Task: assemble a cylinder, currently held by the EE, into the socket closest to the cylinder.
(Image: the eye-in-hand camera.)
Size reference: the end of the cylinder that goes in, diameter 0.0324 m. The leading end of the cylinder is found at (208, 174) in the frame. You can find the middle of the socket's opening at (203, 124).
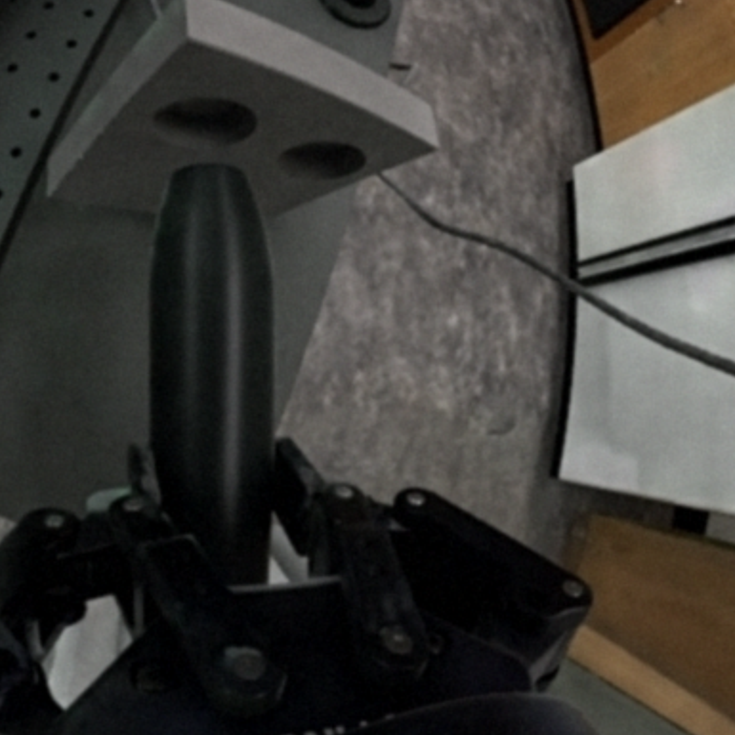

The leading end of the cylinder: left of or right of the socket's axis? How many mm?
right, 0.6 mm

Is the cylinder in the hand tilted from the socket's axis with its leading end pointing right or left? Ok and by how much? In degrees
right, 1 degree

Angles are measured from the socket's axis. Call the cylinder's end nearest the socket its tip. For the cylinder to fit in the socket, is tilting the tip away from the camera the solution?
Yes

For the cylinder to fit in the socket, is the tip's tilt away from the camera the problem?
No

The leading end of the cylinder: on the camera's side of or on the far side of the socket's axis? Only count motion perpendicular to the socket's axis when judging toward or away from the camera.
camera's side

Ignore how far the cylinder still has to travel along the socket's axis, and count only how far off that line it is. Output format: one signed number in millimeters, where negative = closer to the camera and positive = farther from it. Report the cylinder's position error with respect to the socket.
-2.5
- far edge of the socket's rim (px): (205, 148)
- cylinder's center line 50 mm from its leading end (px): (212, 328)
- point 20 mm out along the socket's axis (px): (206, 177)
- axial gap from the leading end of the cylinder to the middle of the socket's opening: 19.9 mm
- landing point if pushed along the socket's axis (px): (205, 121)
